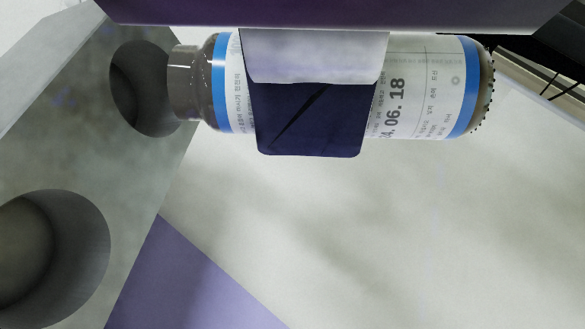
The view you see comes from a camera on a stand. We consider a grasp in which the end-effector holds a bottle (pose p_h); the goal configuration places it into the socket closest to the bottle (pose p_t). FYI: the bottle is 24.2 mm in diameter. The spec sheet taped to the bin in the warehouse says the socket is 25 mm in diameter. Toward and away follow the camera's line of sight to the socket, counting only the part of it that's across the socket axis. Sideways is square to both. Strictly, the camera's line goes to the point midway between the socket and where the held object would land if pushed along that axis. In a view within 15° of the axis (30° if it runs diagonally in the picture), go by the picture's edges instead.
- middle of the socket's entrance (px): (152, 89)
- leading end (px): (182, 83)
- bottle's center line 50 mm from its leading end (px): (386, 87)
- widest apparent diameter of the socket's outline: 102 px
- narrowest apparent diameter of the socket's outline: 71 px
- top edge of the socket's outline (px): (136, 39)
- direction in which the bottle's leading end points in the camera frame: [-1.00, -0.03, 0.05]
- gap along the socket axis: 9.8 mm
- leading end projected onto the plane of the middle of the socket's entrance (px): (152, 89)
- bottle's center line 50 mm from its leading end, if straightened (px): (389, 40)
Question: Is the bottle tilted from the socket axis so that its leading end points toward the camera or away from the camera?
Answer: toward
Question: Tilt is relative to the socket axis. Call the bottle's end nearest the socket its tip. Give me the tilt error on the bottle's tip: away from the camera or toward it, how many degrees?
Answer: Toward the camera, 18.4°
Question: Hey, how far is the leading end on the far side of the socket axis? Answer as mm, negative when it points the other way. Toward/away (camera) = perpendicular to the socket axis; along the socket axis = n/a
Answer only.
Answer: 0.0
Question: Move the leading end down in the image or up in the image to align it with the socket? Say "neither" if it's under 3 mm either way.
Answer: neither
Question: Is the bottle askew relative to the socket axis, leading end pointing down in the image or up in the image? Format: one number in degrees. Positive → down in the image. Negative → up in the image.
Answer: -12.2
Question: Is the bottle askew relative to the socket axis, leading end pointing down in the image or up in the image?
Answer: up
